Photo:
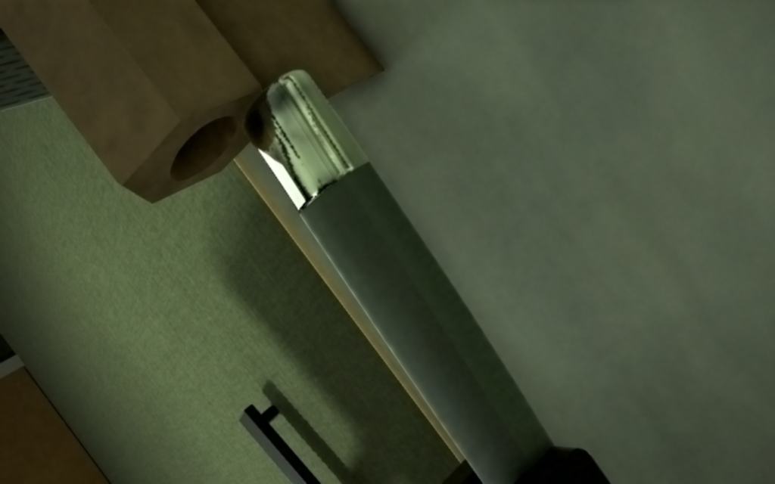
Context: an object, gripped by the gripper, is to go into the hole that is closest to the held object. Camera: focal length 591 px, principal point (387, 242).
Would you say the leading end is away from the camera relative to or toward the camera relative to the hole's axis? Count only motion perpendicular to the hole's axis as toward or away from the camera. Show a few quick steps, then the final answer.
Leading end at (270, 96), hole at (203, 149)
Gap along the axis ≈ 0.9 mm
Pushed straight in, it lands at (266, 91)
Its miss has a component of 10.0 px toward the camera
Scale that way ≈ 2.36 px/mm
Offset = 10.0 / 2.36 = 4.2 mm
So: toward

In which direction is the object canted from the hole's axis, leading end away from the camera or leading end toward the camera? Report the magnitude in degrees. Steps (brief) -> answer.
If it were straight, the object would be seen about 70° from end-on
It's seen about 73° from end-on
Its rear end leans 73 - 70 = 3° away from the camera, so its leading end points toward the camera
So: toward, 3°

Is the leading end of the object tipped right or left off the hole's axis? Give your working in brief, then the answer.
Leading end at (270, 96)
50 mm back along its center line: (453, 369)
If it were straight, that would be at (474, 360)
The difference has a component of 21.3 px left
At about 6.66 px/mm, that's 21.3 / 6.66 = 3.2 mm
Its rear end leans asin(3.2 / 50) = 4° that way, so its leading end points right
So: right

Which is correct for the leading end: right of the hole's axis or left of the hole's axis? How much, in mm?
right, 13.1 mm
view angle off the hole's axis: 70°
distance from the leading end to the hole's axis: 13.8 mm
